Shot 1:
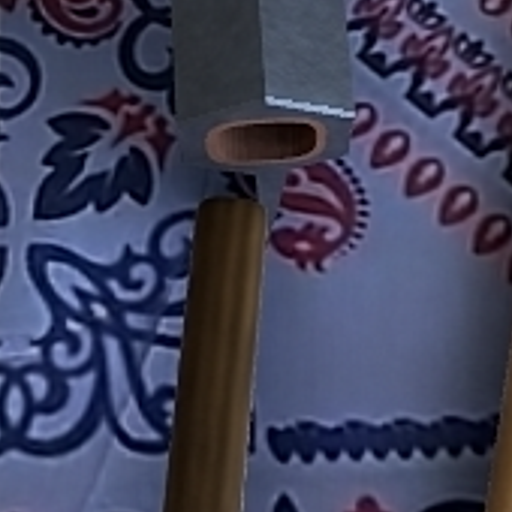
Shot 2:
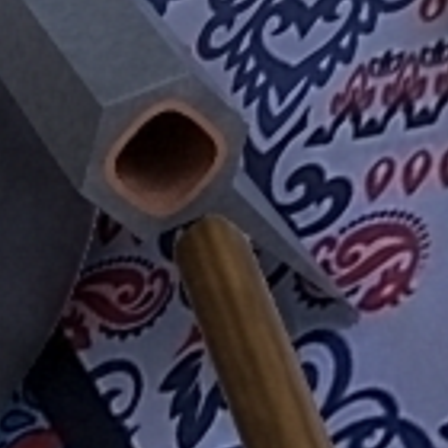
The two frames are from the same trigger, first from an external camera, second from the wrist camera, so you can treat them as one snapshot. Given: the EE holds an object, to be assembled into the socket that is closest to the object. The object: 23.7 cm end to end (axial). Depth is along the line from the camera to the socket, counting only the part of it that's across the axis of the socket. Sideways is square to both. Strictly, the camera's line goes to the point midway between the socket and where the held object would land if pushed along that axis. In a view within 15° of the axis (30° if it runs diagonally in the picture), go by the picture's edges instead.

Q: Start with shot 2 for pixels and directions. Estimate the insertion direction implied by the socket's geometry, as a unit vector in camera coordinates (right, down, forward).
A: [-0.45, -0.60, 0.66]
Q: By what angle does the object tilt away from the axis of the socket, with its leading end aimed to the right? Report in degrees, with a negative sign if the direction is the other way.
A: 9
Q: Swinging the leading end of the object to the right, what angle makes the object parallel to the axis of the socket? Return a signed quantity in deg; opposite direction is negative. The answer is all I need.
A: -9
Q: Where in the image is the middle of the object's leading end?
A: (209, 243)
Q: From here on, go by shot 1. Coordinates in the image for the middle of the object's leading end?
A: (232, 208)
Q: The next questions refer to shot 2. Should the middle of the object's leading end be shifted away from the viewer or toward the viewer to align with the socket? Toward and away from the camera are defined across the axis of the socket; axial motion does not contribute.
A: toward
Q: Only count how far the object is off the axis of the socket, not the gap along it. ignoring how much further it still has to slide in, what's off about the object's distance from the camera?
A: it's too far
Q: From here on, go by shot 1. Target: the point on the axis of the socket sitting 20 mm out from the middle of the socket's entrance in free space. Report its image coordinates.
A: (281, 349)
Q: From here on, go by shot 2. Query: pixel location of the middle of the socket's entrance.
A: (166, 159)
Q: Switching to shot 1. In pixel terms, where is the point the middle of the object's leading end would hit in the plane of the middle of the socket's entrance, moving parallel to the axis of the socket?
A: (230, 175)
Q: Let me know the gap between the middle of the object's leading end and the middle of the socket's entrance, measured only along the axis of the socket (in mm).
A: 3.4 mm
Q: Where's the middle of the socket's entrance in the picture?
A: (266, 142)
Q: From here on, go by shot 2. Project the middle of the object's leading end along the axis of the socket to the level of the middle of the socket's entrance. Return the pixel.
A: (196, 227)
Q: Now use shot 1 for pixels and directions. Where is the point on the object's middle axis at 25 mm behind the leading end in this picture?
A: (208, 457)
